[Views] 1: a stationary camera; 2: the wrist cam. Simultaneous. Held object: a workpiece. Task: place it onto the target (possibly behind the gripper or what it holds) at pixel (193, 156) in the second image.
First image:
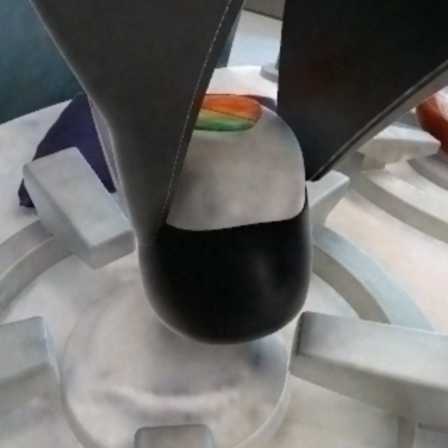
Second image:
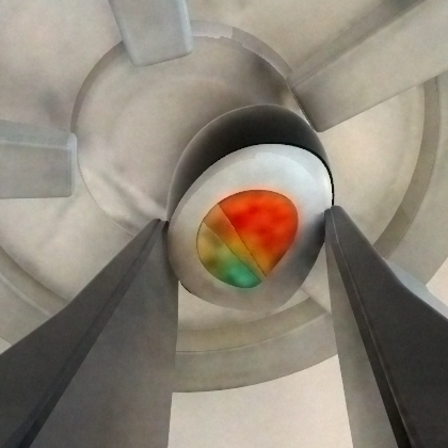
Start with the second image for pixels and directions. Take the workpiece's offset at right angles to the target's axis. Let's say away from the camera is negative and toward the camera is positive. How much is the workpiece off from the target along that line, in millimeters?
-2.4 mm
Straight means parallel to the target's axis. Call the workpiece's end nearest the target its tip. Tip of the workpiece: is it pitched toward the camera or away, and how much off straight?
Away, 5°
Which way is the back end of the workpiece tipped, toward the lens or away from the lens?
Toward the lens
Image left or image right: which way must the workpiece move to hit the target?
Image left
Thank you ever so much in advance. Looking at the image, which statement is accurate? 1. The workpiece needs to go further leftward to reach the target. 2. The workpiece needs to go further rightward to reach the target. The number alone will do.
1
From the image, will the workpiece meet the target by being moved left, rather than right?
Yes
